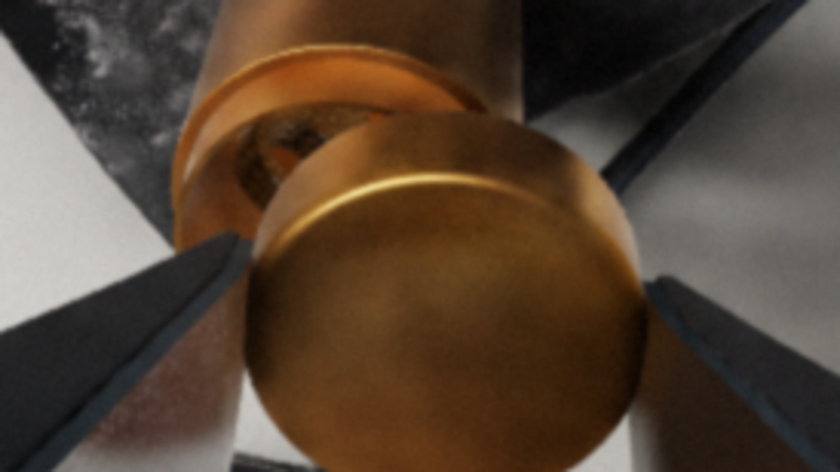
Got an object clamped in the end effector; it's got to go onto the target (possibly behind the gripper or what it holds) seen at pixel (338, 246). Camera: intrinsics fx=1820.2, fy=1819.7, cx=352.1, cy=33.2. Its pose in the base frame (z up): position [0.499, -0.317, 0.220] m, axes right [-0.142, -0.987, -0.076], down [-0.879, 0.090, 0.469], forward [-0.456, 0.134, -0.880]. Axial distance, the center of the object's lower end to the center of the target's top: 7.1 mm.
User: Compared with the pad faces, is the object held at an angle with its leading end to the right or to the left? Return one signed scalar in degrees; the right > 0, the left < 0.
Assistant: 0
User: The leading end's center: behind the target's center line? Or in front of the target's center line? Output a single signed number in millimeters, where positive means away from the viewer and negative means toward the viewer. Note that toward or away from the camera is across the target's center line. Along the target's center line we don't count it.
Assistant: -3
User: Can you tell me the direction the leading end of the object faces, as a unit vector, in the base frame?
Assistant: [-0.05, 0.03, -1.00]
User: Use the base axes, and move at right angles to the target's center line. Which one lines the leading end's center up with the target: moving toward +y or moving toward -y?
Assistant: +y
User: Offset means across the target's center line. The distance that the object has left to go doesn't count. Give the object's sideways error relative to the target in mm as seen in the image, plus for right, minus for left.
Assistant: +10 mm
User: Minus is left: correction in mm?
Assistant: -10 mm
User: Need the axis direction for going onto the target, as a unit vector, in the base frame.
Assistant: [0.00, 0.00, -1.00]
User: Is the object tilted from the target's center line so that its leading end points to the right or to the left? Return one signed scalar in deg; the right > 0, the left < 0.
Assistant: -1
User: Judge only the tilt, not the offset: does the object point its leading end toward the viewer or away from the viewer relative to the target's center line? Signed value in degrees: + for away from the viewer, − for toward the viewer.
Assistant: +3
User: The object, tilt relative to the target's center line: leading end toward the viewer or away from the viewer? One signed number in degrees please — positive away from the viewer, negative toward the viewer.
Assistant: +3
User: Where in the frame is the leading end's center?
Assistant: (444, 279)
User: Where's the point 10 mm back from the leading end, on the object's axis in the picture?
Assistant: (443, 346)
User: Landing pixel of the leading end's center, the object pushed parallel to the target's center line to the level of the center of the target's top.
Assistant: (447, 233)
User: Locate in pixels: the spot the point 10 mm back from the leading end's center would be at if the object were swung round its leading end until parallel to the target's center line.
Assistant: (440, 351)
